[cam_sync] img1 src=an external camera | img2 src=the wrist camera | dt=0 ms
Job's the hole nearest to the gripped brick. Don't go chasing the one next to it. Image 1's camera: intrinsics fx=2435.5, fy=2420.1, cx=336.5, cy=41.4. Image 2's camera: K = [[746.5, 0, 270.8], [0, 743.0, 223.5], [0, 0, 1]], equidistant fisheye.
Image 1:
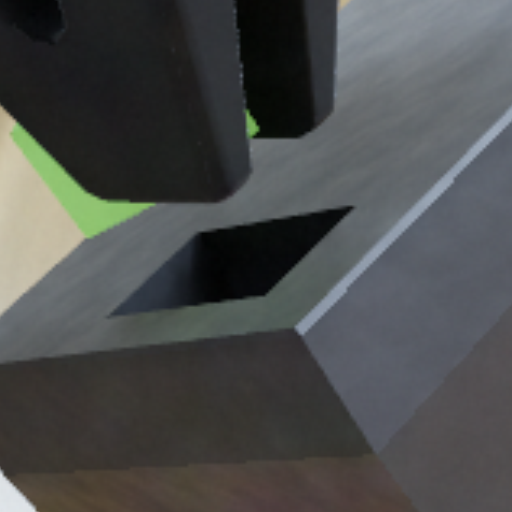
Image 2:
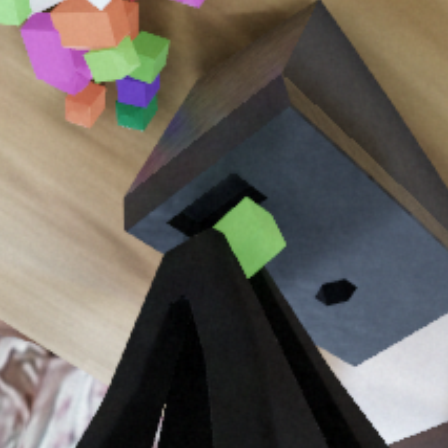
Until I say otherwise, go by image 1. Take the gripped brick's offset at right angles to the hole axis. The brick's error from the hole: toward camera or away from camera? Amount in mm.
Away from camera, 2.0 mm.
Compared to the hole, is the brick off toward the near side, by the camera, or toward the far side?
Toward the far side, 2.0 mm.
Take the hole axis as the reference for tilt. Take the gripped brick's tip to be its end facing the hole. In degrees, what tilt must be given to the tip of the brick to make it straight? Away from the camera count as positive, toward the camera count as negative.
+9°
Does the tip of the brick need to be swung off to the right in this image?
No.
